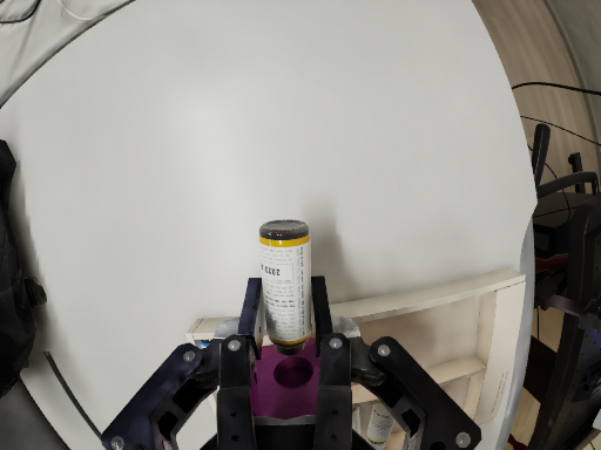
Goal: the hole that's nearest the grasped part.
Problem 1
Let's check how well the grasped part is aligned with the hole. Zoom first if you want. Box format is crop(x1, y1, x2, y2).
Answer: crop(140, 140, 400, 400)
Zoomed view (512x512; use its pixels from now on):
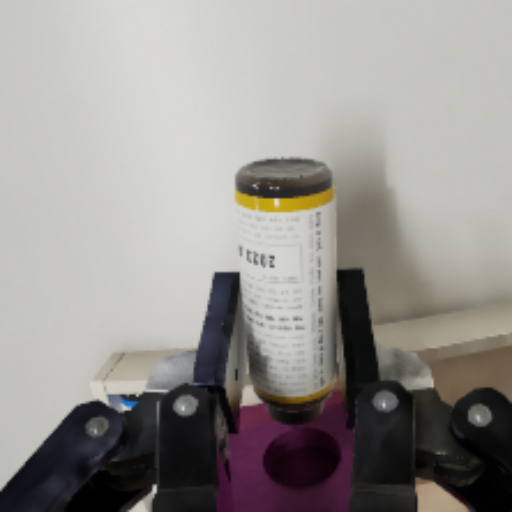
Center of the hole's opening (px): (301, 456)
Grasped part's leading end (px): (295, 406)
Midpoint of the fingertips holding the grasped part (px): (291, 294)
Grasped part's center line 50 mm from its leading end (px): (286, 246)
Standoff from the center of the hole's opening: 24.2 mm
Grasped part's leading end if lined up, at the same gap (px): (287, 407)
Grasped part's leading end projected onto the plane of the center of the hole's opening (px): (308, 455)

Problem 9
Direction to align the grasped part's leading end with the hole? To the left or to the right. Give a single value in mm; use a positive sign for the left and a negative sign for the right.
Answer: +2.2

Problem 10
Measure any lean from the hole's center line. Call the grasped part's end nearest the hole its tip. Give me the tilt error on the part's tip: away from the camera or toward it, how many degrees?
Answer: Toward the camera, 6°

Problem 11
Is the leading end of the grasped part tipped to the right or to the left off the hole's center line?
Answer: Left

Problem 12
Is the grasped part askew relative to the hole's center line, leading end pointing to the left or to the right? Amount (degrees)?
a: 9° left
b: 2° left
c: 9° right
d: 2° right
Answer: a
